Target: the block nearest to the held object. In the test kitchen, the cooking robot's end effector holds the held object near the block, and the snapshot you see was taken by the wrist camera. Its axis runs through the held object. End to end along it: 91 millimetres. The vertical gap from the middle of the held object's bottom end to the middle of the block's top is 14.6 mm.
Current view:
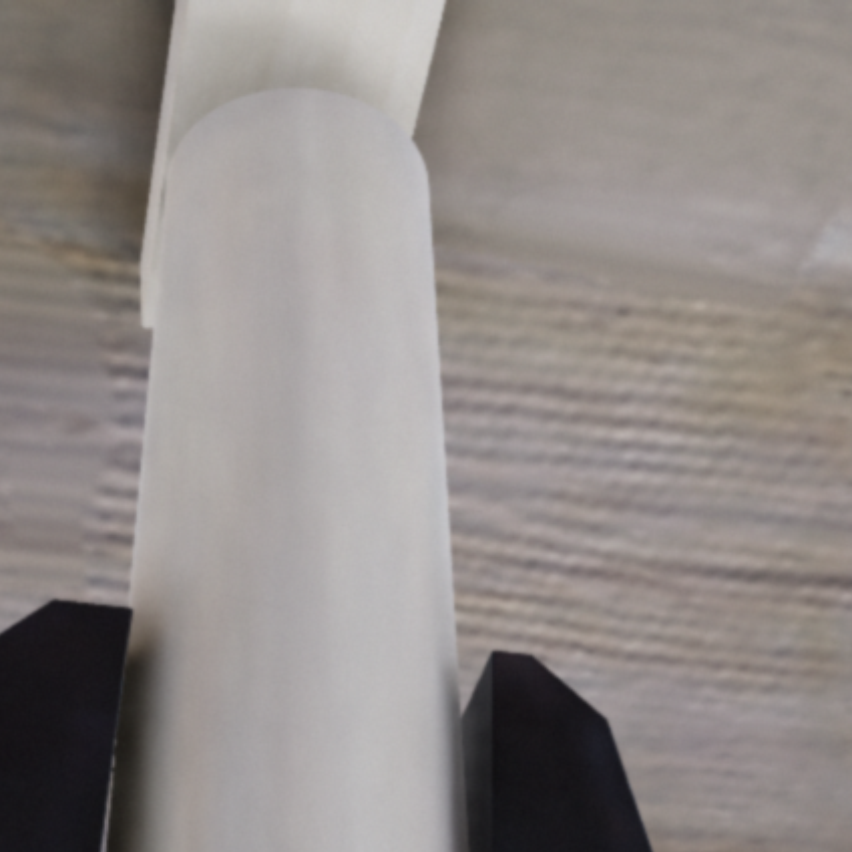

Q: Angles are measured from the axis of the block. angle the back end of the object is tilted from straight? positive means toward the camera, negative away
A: -8°

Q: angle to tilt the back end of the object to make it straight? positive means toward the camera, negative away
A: +8°

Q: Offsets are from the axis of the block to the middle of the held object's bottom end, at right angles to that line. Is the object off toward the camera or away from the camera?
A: toward the camera

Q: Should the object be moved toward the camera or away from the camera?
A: away from the camera

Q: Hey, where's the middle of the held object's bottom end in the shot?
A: (297, 192)

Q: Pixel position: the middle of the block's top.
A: (290, 144)

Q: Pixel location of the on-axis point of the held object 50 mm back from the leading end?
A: (290, 545)

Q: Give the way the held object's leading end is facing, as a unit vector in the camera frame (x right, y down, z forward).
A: [0.00, -0.76, 0.65]

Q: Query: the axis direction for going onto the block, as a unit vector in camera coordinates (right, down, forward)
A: [-0.10, -0.66, 0.75]

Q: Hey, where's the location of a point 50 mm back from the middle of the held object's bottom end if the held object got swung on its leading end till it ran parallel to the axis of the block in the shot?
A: (344, 491)

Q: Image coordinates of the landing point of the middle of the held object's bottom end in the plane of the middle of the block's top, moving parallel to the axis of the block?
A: (287, 125)

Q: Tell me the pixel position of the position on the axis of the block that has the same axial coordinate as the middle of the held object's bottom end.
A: (300, 211)
